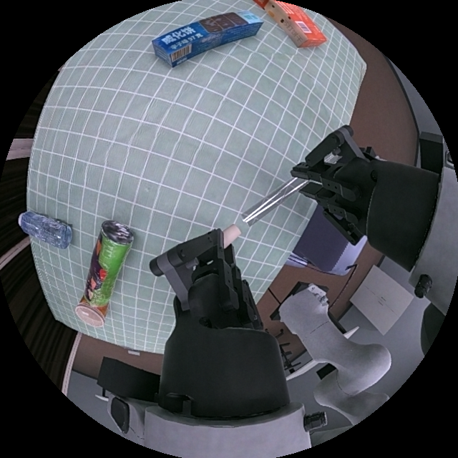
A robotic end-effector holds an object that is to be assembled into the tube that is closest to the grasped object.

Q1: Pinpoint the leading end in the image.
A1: [237, 228]
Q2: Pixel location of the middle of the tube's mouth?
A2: [244, 221]
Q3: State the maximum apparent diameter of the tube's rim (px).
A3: 14 px
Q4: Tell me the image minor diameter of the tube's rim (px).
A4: 1 px
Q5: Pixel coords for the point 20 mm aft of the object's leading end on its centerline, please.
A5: [224, 238]
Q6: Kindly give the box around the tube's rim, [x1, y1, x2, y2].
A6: [240, 215, 248, 227]
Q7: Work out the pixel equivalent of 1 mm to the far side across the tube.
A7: 0.1
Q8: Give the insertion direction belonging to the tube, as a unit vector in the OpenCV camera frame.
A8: [0.81, -0.59, -0.02]
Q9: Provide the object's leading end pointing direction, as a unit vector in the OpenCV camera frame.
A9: [0.78, -0.62, 0.10]
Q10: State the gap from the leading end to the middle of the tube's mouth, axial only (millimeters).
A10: 11.7 mm
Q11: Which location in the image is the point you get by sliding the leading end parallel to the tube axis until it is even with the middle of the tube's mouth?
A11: [245, 222]
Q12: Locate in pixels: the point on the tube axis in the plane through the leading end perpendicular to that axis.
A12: [236, 227]
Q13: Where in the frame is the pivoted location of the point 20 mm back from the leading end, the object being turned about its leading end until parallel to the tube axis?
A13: [224, 238]
